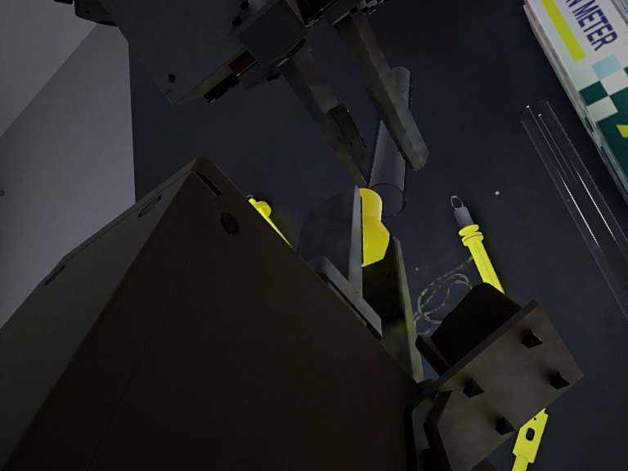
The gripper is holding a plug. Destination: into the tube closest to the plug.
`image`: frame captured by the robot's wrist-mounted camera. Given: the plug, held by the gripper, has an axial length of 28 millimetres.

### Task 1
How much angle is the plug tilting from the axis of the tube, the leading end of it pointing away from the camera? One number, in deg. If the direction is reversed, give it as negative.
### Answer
0
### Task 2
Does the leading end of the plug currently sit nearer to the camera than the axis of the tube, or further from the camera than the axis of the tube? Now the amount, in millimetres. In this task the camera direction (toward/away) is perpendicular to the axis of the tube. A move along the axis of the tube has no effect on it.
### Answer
Further, 1.3 mm
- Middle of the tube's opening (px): (384, 201)
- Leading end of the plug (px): (363, 202)
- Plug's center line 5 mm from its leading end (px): (362, 209)
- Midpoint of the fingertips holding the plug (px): (353, 229)
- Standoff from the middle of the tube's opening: 1.4 mm
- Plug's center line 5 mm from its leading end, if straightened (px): (362, 209)
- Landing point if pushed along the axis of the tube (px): (364, 201)
